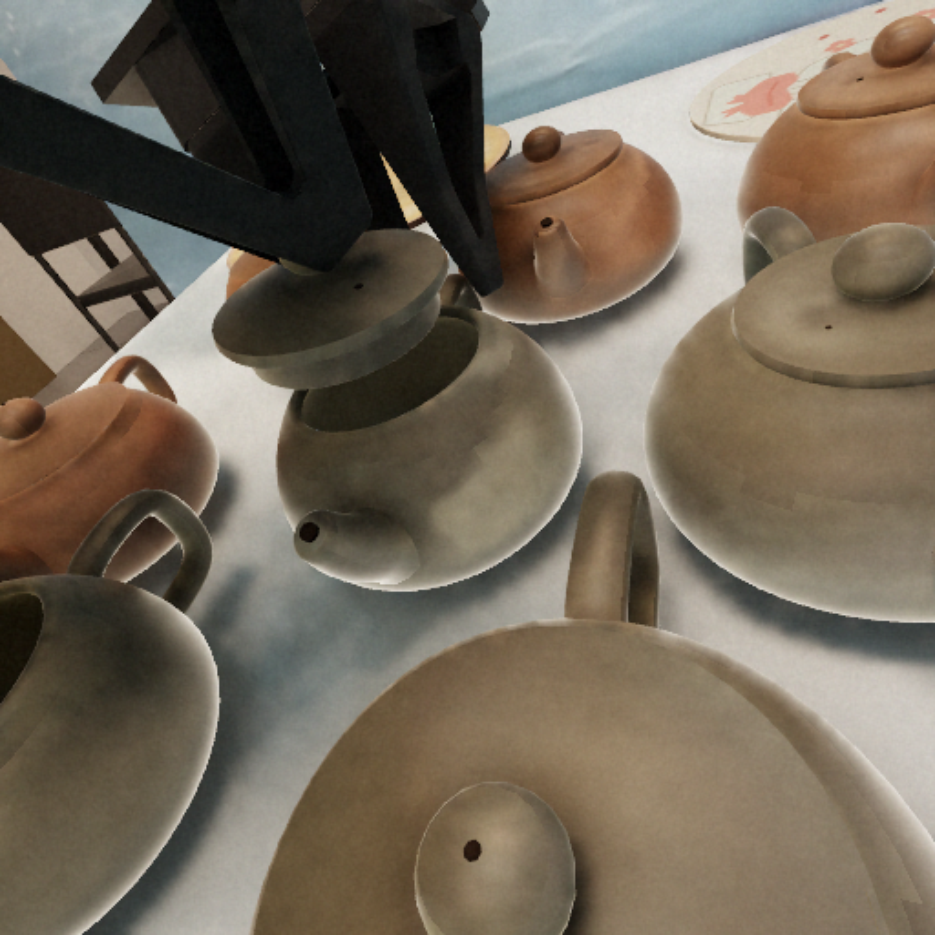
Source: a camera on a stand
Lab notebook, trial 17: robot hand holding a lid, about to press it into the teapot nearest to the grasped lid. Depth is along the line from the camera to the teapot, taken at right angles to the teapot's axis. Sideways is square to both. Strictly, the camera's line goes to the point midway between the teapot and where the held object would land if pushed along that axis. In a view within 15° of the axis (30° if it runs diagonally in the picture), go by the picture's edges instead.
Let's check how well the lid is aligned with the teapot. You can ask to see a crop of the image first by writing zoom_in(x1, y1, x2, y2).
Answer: zoom_in(160, 130, 590, 560)
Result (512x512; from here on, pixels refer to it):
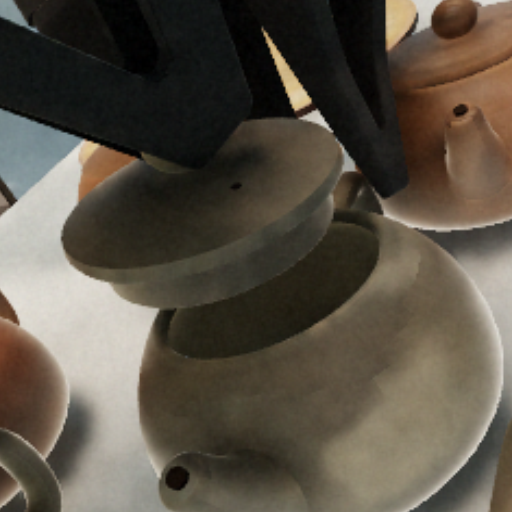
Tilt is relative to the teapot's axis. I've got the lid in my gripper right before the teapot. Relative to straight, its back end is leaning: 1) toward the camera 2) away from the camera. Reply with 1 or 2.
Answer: 1
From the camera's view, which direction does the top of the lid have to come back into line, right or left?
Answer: Left
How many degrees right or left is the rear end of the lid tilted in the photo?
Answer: 5.0° right.
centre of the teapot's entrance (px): (269, 279)
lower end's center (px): (222, 237)
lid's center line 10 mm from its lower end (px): (200, 189)
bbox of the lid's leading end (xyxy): [110, 178, 335, 310]
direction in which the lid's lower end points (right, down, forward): [0.24, 0.71, 0.66]
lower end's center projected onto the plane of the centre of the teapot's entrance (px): (249, 287)
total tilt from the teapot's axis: 6.2°
